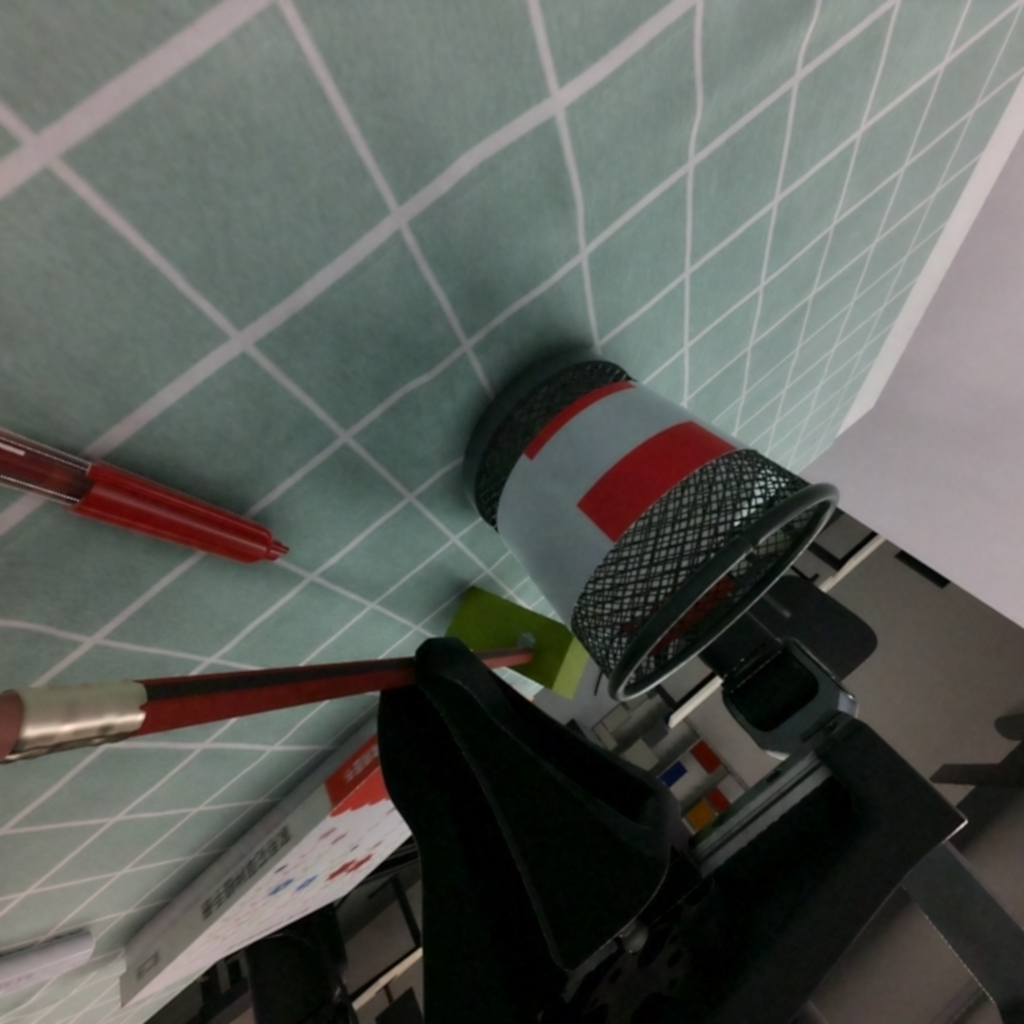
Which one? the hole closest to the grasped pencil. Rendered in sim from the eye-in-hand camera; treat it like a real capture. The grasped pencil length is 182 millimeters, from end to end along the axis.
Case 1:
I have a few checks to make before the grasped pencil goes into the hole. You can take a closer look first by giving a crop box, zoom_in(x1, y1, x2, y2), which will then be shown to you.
zoom_in(470, 590, 570, 690)
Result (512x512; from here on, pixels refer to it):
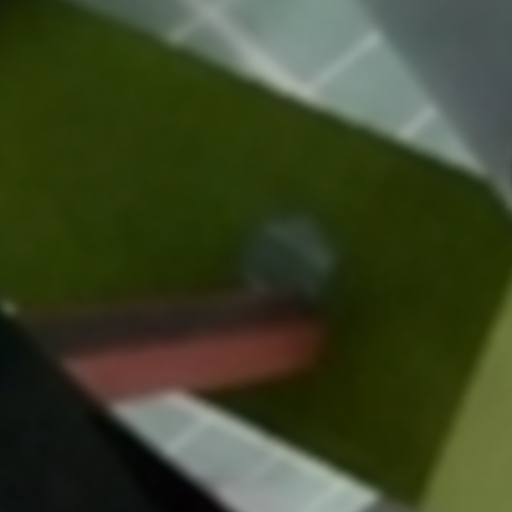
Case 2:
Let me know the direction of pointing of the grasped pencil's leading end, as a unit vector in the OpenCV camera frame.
[0.35, 0.25, 0.90]
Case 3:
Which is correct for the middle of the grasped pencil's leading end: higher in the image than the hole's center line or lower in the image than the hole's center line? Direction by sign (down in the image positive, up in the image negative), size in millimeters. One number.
6.7
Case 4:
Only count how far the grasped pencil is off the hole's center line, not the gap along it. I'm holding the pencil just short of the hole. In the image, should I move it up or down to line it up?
up
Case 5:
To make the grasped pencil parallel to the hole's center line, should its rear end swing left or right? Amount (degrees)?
Right, 3 degrees
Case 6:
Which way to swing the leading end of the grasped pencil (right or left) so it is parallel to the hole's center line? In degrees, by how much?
Left, 3 degrees
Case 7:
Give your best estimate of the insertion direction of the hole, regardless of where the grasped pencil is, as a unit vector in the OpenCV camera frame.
[0.31, 0.45, 0.84]
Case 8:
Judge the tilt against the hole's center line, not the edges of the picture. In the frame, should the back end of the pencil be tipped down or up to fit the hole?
up
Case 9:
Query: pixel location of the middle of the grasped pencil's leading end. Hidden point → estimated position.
(285, 330)
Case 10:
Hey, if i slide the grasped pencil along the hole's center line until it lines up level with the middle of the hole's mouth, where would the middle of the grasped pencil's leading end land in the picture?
(296, 337)
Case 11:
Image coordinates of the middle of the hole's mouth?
(286, 263)
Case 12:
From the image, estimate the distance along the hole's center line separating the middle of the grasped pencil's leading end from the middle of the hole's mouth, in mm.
3.5 mm
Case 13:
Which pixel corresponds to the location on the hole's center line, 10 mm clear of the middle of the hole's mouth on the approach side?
(255, 241)
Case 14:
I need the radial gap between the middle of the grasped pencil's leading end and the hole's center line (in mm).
6.7 mm
